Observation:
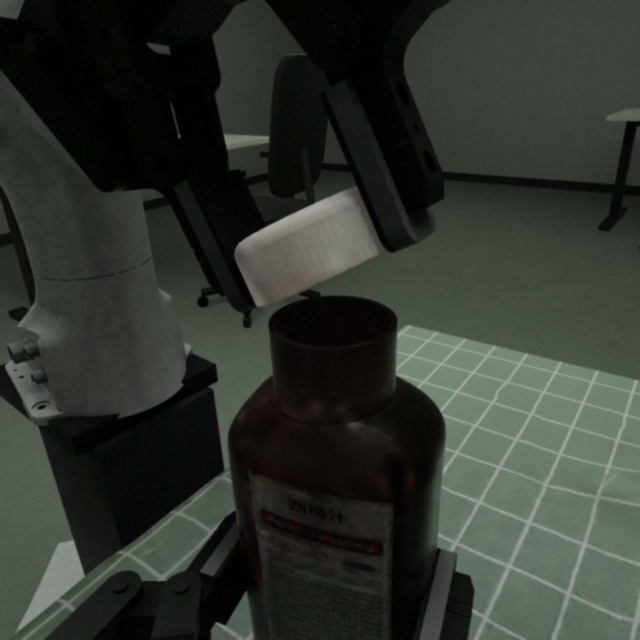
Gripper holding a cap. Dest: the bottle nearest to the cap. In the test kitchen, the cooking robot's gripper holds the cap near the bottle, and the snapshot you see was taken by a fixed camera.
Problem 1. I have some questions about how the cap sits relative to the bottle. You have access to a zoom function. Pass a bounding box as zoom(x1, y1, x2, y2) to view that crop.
zoom(230, 130, 470, 370)
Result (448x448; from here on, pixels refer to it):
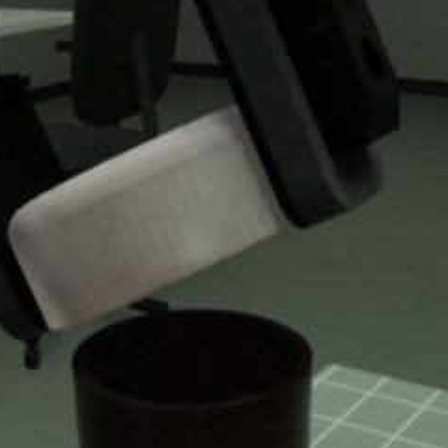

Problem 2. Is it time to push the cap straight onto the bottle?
No. Swing the cap's top 23° right and 15° closer to the camera, pivoting on its leading end. Then push it straight on.
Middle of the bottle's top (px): (191,353)
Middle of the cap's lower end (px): (187,266)
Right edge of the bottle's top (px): (313,350)
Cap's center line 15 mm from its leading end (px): (141,166)
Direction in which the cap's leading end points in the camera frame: [0.42, 0.90, 0.14]
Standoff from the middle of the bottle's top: 13.3 mm
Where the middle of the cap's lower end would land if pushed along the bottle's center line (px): (189,354)
